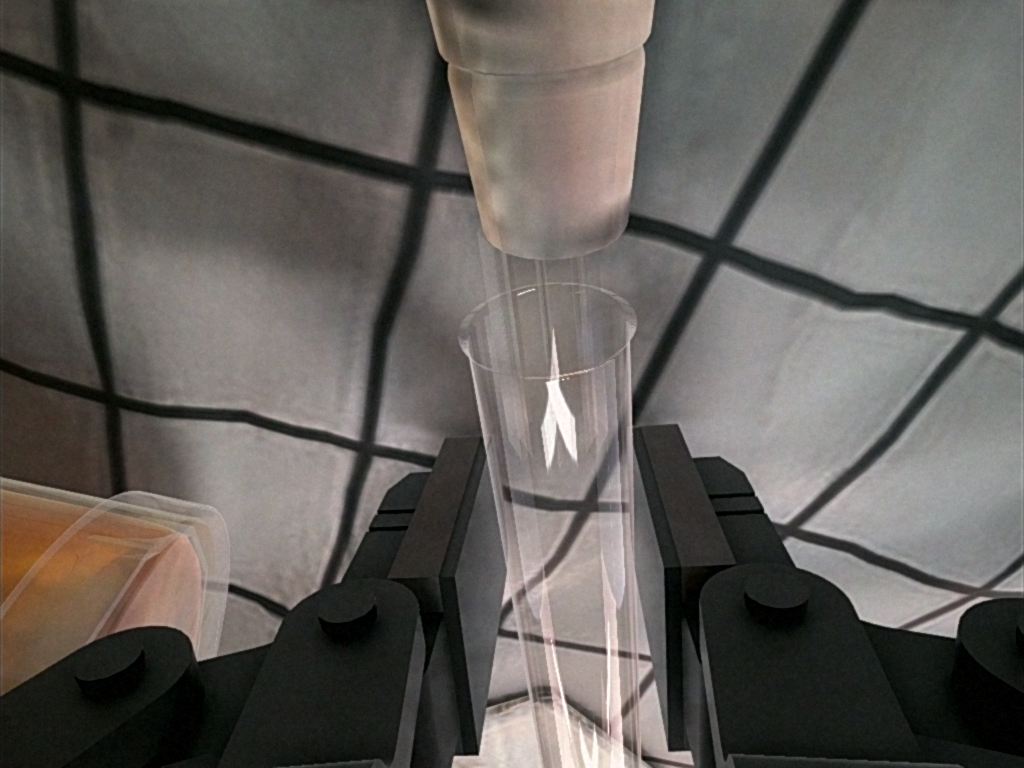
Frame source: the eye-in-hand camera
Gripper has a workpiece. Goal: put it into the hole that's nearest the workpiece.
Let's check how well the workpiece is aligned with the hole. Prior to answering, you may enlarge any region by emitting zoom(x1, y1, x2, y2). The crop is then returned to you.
zoom(330, 90, 850, 610)
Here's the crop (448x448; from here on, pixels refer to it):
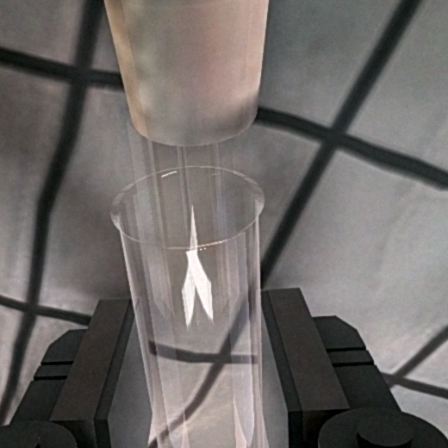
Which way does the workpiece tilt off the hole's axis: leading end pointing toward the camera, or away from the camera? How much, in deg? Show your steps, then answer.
Leading end at [178, 116]
50 mm back along its center line: [206, 391]
If it were straight, that would be at [198, 373]
The difference has a component of 19.9 px toward the camera
At about 4.63 px/mm, that's 19.9 / 4.63 = 4.3 mm
Its tail end leans asin(4.3 / 50) = 5° that way, so its leading end points away from the camera
So: away, 5 deg
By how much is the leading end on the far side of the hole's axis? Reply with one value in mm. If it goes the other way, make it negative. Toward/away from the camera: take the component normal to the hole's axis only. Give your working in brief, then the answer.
Leading end at [178, 116], hole at [193, 116]
Gap along the axis ≈ 1.4 mm
Pushed straight in, it lands at [177, 105]
Its miss has a component of 11.6 px away from the camera
Scale that way ≈ 3.86 px/mm
Offset = 11.6 / 3.86 = 3.0 mm
So: 3.0
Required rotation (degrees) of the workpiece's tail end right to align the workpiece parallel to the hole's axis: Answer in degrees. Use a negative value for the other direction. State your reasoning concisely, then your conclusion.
Leading end at [178, 116]
50 mm back along its center line: [206, 391]
If it were straight, that would be at [198, 373]
The difference has a component of 6.1 px right
At about 5.8 px/mm, that's 6.1 / 5.8 = 1.1 mm
Its tail end leans asin(1.1 / 50) = 1° that way, so its leading end points left
So: -1
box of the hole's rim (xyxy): [138, 91, 249, 144]
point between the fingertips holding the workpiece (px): [202, 365]
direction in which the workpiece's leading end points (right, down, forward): [-0.11, -0.81, -0.57]
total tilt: 5 deg
